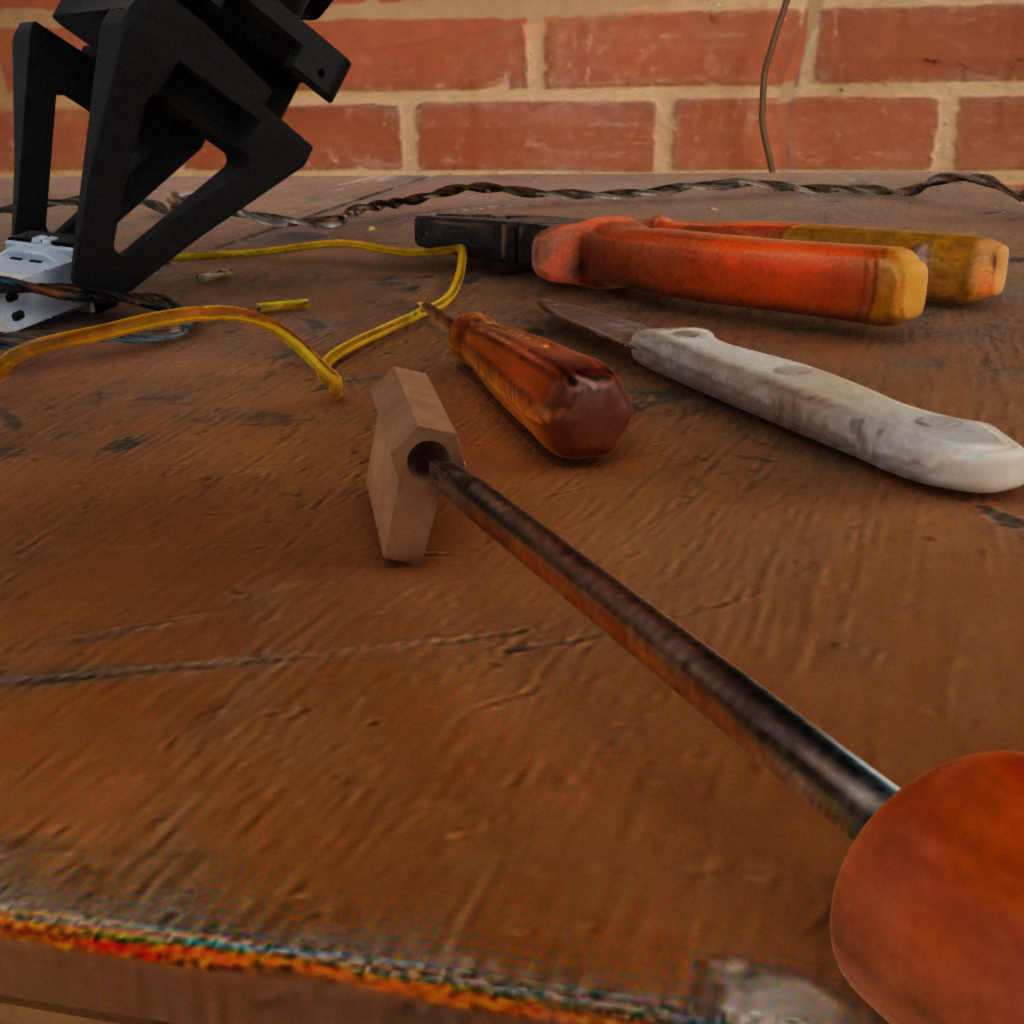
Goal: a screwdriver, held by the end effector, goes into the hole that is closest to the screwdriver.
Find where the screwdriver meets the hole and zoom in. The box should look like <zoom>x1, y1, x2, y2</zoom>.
<zoom>390, 440, 490, 540</zoom>
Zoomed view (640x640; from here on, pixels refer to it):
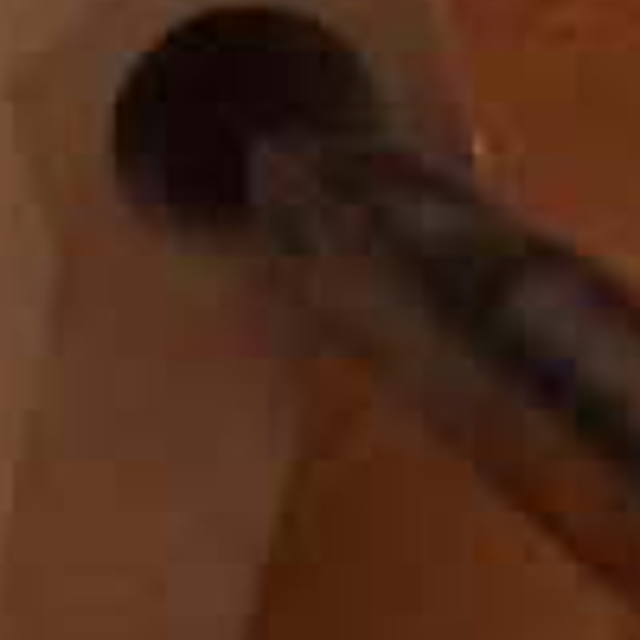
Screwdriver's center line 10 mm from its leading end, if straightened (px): (324, 297)
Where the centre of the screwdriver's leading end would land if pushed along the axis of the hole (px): (261, 143)
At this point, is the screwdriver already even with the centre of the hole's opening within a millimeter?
Yes
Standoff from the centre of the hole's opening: 1 mm
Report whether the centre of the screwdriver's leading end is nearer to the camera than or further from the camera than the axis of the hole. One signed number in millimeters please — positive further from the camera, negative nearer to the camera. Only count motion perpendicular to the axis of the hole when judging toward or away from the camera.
0
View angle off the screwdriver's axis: 25.5°
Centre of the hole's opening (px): (249, 136)
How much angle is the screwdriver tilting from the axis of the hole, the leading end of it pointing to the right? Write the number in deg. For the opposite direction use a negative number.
-12.5
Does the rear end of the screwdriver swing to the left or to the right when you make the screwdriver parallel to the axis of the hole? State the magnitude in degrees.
12.5° left
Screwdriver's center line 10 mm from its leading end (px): (420, 275)
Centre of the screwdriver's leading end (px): (266, 155)
